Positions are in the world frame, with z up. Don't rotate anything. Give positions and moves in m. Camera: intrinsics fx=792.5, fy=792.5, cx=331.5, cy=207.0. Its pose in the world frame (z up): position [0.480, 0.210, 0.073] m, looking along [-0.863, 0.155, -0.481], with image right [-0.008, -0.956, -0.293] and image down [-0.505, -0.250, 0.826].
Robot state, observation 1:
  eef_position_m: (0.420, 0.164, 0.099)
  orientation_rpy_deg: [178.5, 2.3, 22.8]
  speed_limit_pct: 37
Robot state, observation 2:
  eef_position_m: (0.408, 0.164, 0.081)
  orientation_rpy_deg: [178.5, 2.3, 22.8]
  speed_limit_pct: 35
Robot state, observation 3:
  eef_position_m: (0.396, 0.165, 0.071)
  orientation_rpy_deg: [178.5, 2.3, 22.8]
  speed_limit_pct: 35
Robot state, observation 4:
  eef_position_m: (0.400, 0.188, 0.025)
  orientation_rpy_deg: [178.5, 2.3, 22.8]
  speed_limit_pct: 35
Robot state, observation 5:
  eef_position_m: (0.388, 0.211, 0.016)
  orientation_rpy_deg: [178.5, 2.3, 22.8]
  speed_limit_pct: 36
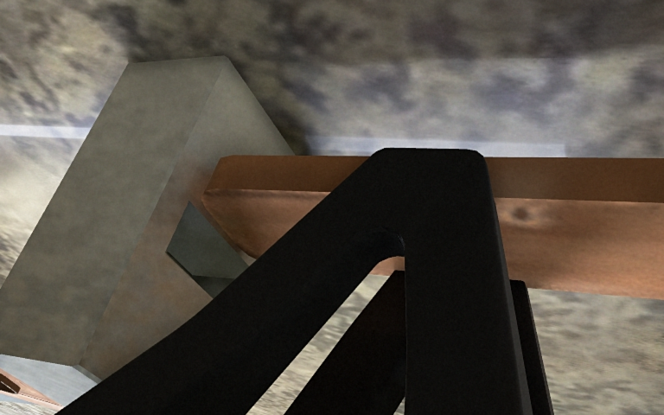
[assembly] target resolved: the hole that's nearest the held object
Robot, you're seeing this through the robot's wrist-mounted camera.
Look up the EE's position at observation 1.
(0.420, 0.164, 0.099)
